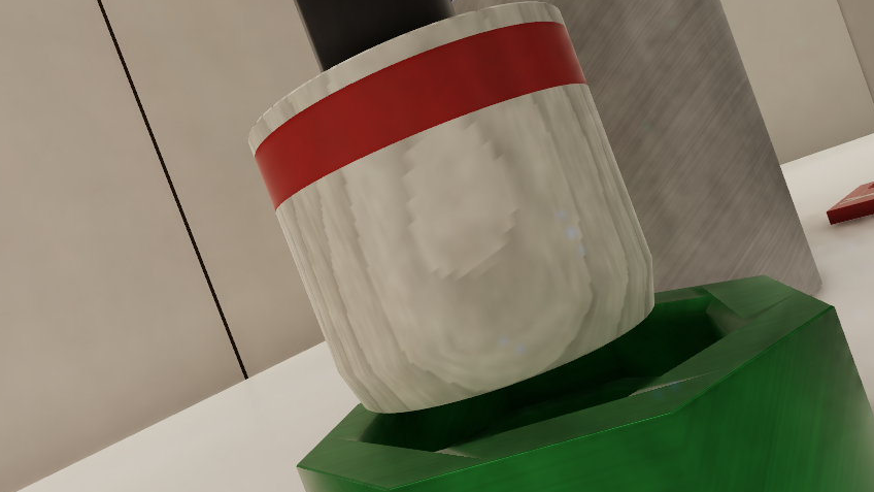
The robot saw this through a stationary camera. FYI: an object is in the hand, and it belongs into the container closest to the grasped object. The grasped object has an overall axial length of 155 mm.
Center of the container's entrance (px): (537, 366)
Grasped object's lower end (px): (503, 351)
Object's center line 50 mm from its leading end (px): (393, 62)
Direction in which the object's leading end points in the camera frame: [0.36, 0.93, 0.03]
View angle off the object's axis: 80°
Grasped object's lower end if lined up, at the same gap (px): (529, 344)

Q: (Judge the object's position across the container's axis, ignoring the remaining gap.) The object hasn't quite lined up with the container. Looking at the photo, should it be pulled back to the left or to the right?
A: It should be pulled back to the right.

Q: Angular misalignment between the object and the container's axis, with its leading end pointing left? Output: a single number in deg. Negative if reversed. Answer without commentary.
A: 0

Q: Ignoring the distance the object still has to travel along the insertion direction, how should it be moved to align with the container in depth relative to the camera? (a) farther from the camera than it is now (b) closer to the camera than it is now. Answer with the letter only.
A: b

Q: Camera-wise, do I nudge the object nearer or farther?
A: nearer
